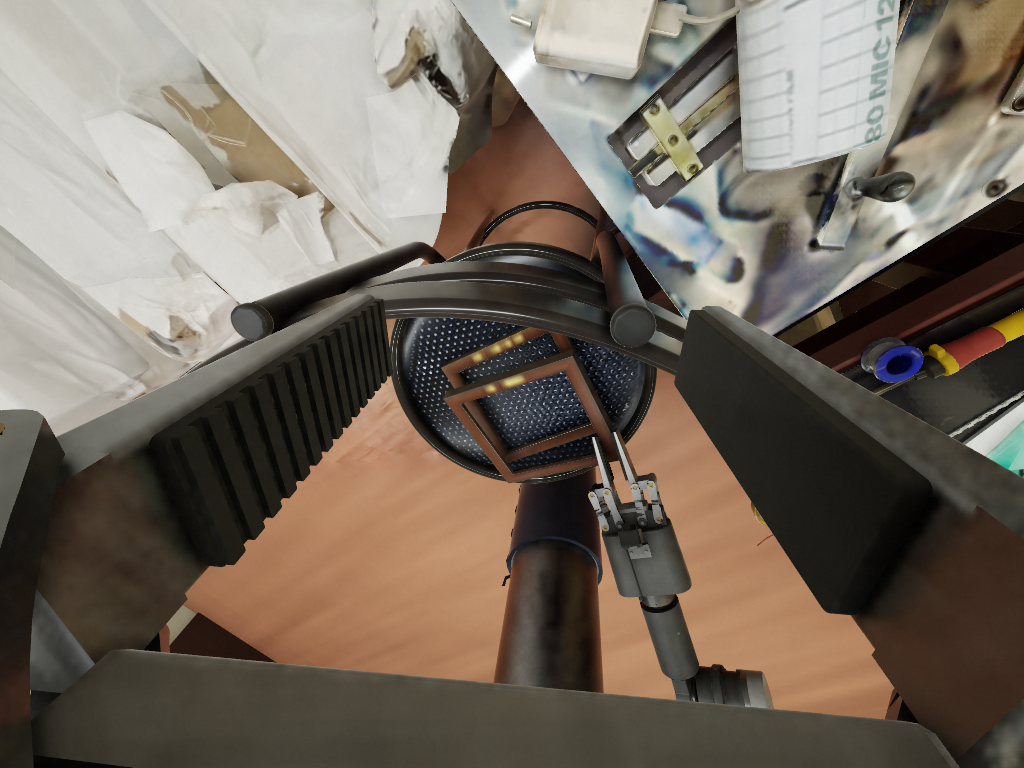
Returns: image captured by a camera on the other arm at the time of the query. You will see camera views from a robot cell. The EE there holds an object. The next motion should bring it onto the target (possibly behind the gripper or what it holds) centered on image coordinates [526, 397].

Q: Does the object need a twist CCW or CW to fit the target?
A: It needs a 2° twist CCW.
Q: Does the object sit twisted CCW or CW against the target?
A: It sits twisted 2° CW.
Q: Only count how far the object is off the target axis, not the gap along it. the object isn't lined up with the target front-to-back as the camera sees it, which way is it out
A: back, away from the camera
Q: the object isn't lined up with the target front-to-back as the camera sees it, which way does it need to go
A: forward, toward the camera
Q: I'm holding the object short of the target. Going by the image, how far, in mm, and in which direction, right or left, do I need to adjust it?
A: 18.9 mm, left
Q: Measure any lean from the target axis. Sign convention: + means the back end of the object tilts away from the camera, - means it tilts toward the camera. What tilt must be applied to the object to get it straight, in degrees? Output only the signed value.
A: -11
